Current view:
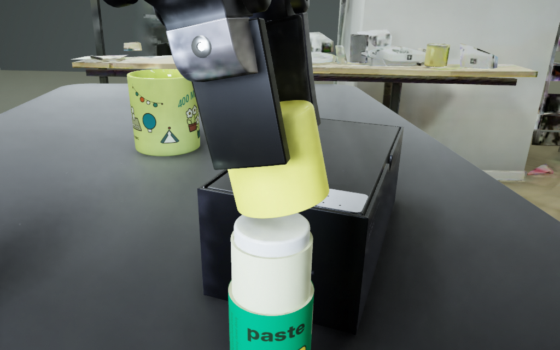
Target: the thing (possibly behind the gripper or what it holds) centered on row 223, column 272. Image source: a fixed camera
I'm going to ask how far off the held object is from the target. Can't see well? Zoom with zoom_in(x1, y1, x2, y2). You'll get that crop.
zoom_in(190, 90, 380, 280)
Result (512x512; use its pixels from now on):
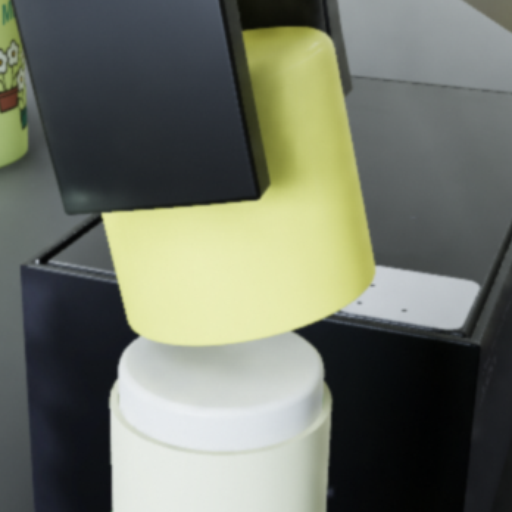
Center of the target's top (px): (221, 358)
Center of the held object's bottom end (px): (250, 290)
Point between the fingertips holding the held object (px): (220, 154)
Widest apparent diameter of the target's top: 208 px
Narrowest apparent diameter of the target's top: 97 px
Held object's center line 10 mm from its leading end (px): (234, 213)
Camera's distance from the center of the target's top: 14.0 cm
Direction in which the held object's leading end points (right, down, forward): [0.20, 0.93, 0.30]
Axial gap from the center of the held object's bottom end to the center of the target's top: 7.0 mm
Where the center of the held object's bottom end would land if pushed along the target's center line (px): (249, 341)
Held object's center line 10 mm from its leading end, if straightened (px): (252, 213)
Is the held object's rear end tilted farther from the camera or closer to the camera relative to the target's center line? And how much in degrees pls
Farther, 3.2 degrees
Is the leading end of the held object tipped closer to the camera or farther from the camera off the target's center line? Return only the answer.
Closer
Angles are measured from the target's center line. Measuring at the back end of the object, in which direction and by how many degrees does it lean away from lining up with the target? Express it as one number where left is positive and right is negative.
+12.6°
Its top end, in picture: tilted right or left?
left
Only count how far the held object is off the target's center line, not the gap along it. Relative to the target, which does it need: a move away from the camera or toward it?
toward
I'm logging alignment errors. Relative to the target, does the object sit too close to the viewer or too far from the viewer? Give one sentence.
It sits too far from the viewer.
